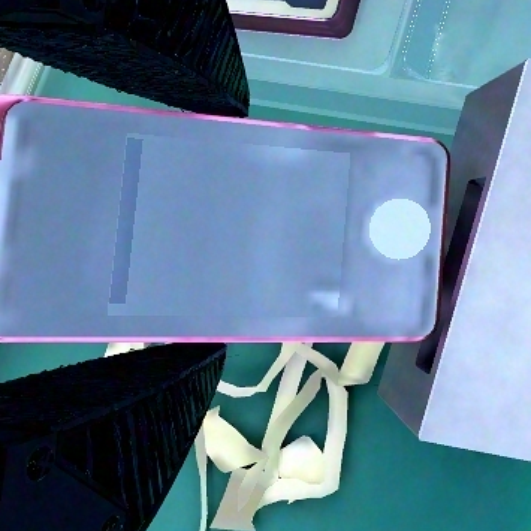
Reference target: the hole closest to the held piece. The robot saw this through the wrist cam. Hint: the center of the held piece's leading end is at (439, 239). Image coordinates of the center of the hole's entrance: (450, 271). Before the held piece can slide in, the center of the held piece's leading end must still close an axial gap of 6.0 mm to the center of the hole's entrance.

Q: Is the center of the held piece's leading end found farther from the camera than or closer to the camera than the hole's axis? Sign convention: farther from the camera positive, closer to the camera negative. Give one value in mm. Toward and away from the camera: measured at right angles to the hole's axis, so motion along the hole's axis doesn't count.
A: -1.6

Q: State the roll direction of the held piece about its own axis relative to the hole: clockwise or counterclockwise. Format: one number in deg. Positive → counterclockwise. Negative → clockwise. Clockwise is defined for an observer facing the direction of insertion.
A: -1

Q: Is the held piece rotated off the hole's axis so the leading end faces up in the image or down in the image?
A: Up

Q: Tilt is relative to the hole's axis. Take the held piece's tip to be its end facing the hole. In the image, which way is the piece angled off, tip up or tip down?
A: Tip up

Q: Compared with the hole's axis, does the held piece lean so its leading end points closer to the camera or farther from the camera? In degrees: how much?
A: Farther, 1°

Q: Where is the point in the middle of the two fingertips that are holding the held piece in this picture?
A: (226, 228)

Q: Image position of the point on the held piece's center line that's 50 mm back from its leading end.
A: (235, 228)

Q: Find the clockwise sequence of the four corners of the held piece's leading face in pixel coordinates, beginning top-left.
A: (437, 151), (453, 146), (440, 335), (425, 326)

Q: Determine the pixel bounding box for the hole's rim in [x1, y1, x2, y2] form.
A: [414, 176, 487, 375]

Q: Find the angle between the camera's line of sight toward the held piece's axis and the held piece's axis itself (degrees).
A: 76°

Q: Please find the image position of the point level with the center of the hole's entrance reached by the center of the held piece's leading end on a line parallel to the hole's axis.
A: (459, 245)

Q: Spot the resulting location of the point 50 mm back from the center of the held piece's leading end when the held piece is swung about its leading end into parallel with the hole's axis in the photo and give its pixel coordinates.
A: (245, 182)
